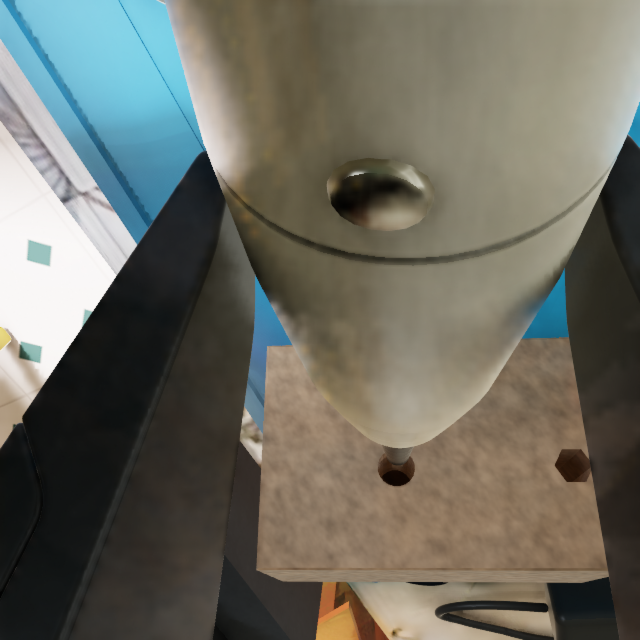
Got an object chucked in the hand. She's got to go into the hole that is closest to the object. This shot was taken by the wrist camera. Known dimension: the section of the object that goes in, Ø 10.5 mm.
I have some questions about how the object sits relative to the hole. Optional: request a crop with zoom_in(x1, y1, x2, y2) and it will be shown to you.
zoom_in(340, 380, 480, 520)
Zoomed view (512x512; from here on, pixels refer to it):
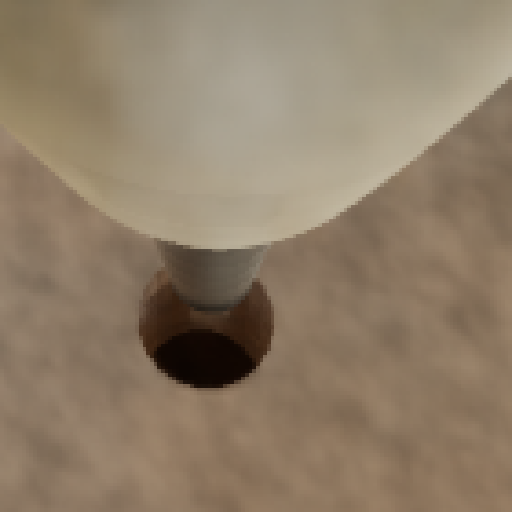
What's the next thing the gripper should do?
Shift the object 2.2 mm toward the top of the picture. Then slide it straight in.
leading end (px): (210, 269)
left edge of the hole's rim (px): (137, 321)
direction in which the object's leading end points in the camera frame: [0.10, 0.42, 0.90]
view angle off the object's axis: 13 deg
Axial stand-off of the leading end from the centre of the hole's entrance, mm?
Hard to tell when looking along the axis: probably 21 to 43 mm. A side view would help.
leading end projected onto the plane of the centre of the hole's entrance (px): (206, 346)
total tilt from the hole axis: 1 deg
